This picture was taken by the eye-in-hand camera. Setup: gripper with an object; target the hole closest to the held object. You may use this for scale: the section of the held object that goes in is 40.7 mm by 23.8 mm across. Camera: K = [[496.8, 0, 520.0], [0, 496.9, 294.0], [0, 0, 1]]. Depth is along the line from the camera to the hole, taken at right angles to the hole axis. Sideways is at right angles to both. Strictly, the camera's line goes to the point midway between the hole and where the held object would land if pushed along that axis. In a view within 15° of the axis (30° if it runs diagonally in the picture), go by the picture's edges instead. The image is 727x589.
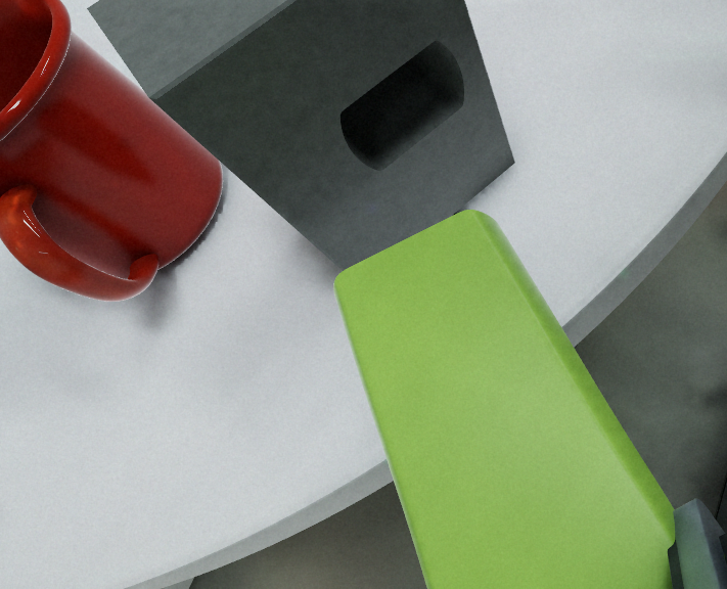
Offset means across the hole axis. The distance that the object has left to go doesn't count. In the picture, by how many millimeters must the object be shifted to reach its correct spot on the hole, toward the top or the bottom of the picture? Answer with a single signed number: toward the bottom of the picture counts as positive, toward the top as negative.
-25.9 mm
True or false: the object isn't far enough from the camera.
True
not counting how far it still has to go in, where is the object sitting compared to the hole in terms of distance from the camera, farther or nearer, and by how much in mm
nearer, 21.1 mm
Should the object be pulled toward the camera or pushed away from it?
pushed
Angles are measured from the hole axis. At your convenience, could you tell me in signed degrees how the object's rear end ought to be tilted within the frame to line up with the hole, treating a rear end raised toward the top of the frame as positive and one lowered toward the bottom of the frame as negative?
+17°
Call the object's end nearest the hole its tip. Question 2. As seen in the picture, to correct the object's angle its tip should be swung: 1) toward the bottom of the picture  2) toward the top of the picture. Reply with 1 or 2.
1
